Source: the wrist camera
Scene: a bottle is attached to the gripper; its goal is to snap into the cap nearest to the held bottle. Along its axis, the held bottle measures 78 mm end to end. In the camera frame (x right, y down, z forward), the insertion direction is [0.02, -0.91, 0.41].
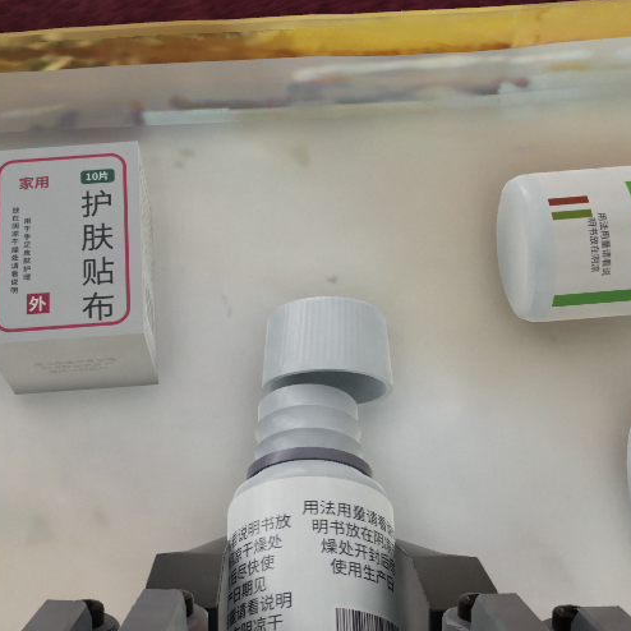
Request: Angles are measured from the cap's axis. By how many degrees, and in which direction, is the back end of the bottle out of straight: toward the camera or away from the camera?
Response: 14°, toward the camera
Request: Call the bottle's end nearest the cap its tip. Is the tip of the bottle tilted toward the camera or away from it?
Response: away
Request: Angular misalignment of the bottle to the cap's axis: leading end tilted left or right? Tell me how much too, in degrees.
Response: 1° left
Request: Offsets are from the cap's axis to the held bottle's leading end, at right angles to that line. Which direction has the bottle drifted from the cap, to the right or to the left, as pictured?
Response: It has drifted to the left.
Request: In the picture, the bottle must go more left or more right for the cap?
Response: More right
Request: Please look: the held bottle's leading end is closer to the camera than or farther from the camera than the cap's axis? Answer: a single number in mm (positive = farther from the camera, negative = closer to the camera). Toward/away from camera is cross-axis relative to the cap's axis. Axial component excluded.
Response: 0
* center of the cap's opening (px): (327, 389)
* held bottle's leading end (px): (307, 410)
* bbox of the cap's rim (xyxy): [268, 370, 386, 406]
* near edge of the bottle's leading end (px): (306, 383)
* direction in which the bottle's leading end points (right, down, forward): [0.02, -0.79, 0.62]
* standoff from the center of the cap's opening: 5 mm
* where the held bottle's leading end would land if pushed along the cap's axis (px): (307, 389)
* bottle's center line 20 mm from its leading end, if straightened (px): (308, 502)
